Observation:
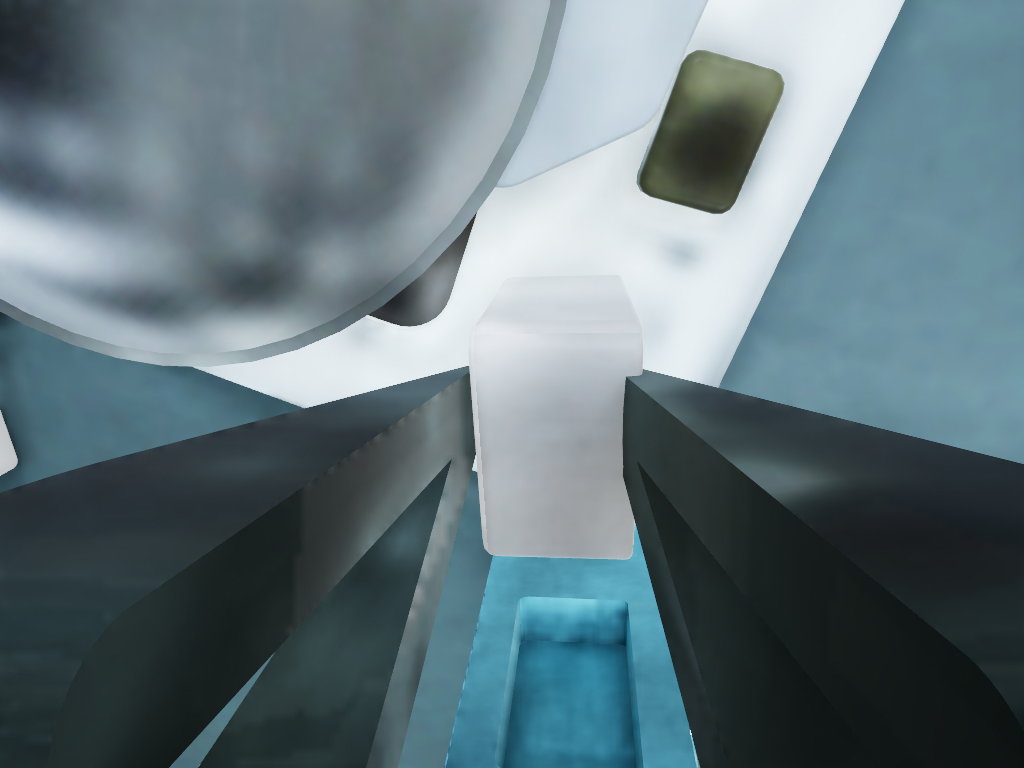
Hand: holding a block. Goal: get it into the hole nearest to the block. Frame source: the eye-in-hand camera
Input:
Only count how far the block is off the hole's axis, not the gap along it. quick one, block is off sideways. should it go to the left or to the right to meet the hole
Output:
to the right

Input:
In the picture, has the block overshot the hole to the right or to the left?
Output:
It has overshot to the left.

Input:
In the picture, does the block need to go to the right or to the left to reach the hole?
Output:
It needs to go to the right.

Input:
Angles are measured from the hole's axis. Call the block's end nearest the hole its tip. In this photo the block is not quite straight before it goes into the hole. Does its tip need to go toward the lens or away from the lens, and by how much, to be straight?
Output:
Toward the lens, 4°
